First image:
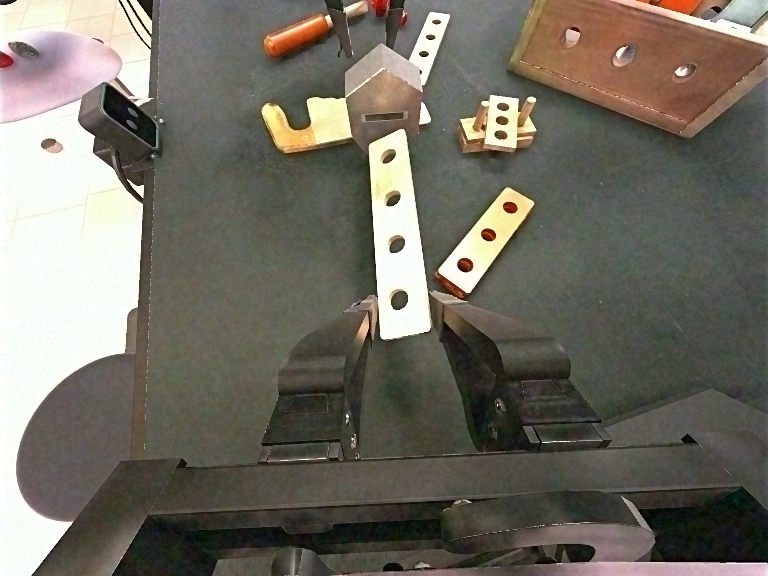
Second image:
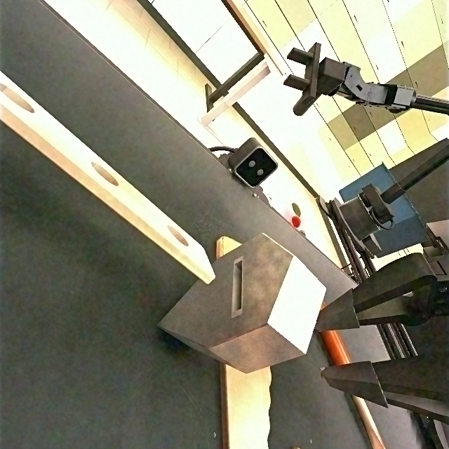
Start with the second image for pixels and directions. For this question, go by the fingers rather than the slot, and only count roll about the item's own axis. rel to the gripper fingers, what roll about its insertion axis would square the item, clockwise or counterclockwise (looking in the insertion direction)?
clockwise
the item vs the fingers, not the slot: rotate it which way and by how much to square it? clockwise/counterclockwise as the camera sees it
clockwise, 24°
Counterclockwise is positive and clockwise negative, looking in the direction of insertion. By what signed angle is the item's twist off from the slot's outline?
+23°
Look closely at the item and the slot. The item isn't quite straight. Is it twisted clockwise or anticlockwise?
anticlockwise
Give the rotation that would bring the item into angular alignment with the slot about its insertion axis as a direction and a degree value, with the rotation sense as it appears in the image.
clockwise 23 deg
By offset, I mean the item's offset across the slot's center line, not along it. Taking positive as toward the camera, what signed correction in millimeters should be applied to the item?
+1.6 mm
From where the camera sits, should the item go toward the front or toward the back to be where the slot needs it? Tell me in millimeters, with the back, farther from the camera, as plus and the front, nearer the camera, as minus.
-1.6 mm
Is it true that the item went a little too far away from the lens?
Yes
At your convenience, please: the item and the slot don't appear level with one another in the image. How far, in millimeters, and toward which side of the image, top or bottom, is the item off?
Toward the bottom, 2.7 mm
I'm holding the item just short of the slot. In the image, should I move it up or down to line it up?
up
